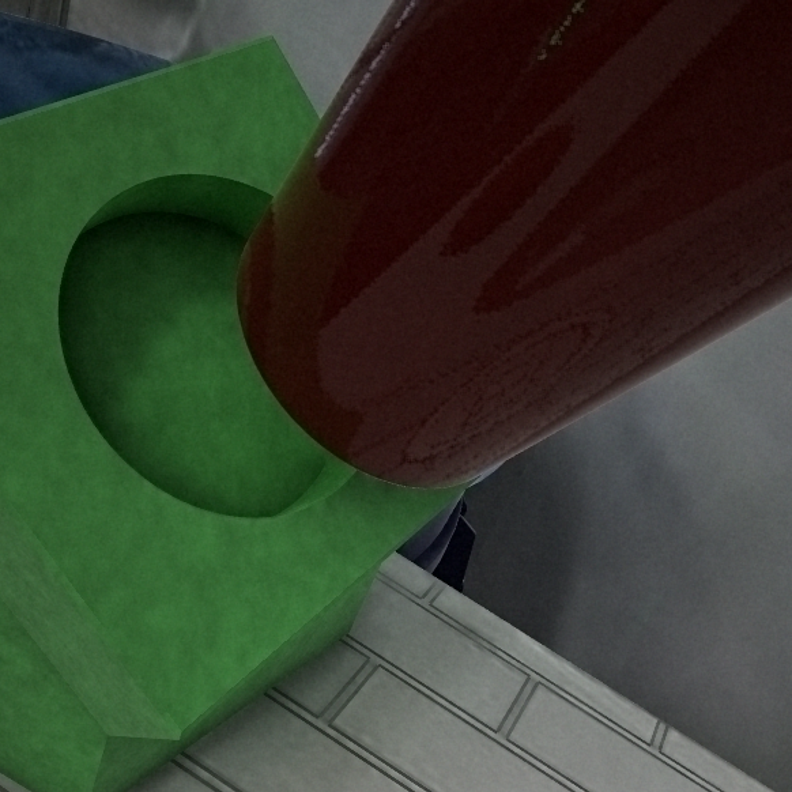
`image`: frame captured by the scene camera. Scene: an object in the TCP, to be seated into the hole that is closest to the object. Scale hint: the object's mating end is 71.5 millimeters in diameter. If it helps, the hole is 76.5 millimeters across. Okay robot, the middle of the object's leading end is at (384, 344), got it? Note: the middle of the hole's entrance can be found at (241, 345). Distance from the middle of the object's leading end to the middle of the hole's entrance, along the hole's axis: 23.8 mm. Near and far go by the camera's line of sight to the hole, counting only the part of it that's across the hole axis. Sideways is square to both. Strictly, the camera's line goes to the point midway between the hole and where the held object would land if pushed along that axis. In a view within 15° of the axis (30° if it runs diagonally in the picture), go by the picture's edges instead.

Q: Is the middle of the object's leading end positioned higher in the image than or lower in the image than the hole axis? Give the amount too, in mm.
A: 14.5 mm lower
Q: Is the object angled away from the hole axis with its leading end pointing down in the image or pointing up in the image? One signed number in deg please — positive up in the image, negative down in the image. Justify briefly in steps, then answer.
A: Leading end at (384, 344)
50 mm back along its center line: (535, 200)
If it were straight, that would be at (548, 262)
The difference has a component of 60.6 px up in the image
At about 5.86 px/mm, that's 60.6 / 5.86 = 10.3 mm
Its back end leans asin(10.3 / 50) = 12° that way, so its leading end points down in the image
=> -12
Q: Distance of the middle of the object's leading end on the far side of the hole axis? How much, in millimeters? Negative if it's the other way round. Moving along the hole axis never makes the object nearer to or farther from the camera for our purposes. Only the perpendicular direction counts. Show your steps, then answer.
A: Leading end at (384, 344), hole at (241, 345)
Gap along the axis ≈ 23.8 mm
Pushed straight in, it lands at (326, 374)
Its miss has a component of 57.7 px away from the camera
Scale that way ≈ 3.68 px/mm
Offset = 57.7 / 3.68 = 15.7 mm
=> +15.7
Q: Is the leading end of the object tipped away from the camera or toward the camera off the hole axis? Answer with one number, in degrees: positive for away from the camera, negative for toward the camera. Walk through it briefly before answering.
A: If it were straight, the object would be seen about 40° from end-on
It's seen about 48° from end-on
Its back end leans 48 - 40 = 8° away from the camera, so its leading end points toward the camera
=> -8
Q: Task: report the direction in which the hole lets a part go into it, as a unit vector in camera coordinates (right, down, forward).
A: [-0.65, 0.15, 0.75]
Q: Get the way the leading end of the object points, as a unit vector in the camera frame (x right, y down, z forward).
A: [-0.61, 0.38, 0.70]
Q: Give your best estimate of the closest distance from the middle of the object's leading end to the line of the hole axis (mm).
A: 21.3
